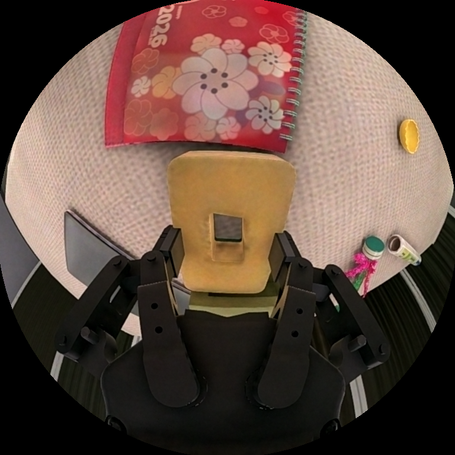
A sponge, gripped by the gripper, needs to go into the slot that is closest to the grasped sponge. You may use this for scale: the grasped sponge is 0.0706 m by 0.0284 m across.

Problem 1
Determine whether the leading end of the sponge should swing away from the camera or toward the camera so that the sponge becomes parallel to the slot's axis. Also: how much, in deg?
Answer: 0.4° away
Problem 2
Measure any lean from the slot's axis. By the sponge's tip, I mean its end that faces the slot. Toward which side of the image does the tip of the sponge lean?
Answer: Right
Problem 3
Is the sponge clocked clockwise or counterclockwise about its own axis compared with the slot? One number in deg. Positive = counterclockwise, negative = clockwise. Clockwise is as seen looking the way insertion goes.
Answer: -1.4
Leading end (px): [224, 281]
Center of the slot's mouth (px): [246, 283]
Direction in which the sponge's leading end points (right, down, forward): [-0.05, 0.83, 0.55]
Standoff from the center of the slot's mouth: 1 mm
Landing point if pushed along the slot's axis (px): [224, 281]
